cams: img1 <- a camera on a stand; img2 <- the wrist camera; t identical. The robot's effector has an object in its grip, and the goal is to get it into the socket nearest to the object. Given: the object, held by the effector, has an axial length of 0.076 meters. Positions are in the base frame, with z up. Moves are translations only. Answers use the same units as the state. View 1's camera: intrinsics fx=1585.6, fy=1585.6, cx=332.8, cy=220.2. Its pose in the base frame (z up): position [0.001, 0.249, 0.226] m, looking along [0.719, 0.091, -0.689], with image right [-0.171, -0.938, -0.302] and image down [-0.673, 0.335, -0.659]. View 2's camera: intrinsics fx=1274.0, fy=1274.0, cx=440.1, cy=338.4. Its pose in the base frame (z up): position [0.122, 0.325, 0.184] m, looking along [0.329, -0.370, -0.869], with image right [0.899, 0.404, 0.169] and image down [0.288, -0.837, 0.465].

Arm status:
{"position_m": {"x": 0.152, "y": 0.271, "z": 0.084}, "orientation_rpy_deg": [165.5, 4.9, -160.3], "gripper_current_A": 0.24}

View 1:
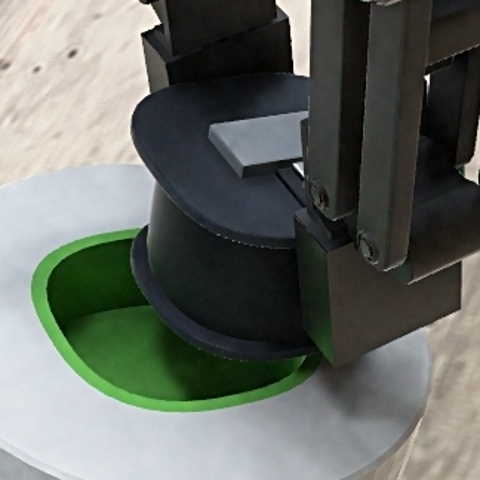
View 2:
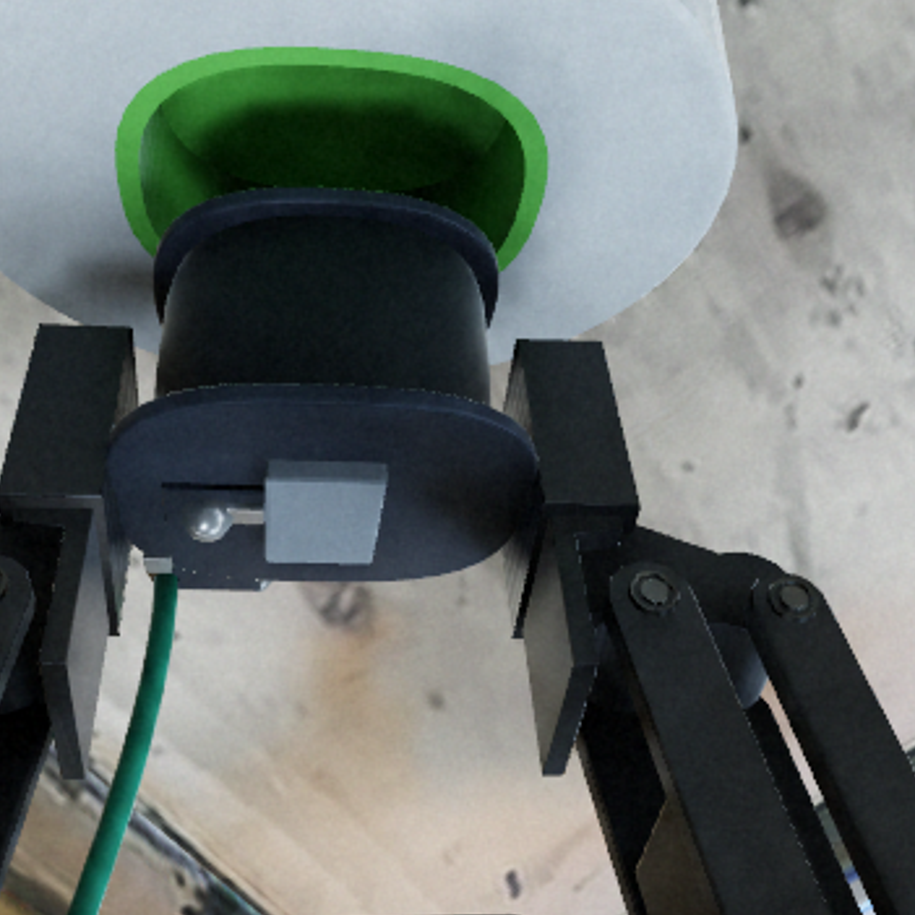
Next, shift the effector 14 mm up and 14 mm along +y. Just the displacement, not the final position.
{"x": 0.000, "y": 0.014, "z": 0.014}
